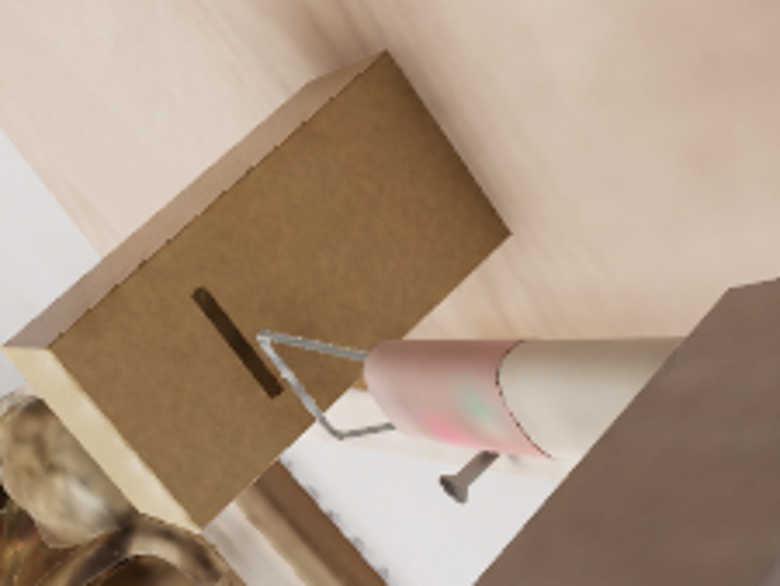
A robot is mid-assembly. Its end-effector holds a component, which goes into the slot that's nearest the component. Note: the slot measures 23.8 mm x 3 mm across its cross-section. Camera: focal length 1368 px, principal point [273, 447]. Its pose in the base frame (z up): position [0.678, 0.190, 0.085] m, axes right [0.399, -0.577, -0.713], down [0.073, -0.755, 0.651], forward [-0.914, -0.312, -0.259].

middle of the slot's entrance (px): [238, 343]
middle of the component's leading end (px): [294, 385]
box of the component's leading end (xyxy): [253, 332, 334, 437]
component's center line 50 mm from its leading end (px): [464, 395]
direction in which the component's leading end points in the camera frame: [-0.41, -0.07, 0.91]
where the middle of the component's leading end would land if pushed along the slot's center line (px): [241, 381]
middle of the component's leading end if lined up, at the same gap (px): [291, 343]

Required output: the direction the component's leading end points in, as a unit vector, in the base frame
[-1.00, 0.00, 0.01]

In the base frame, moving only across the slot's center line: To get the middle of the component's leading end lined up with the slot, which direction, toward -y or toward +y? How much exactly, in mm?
+y, 5 mm

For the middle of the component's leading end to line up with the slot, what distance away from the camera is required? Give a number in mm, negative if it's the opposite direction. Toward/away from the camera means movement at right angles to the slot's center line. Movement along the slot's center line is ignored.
-1

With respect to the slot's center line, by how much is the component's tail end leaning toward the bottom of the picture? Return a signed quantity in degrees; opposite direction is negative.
-0.5

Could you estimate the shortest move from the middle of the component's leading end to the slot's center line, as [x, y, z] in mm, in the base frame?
[0.0, 5.4, -3.7]
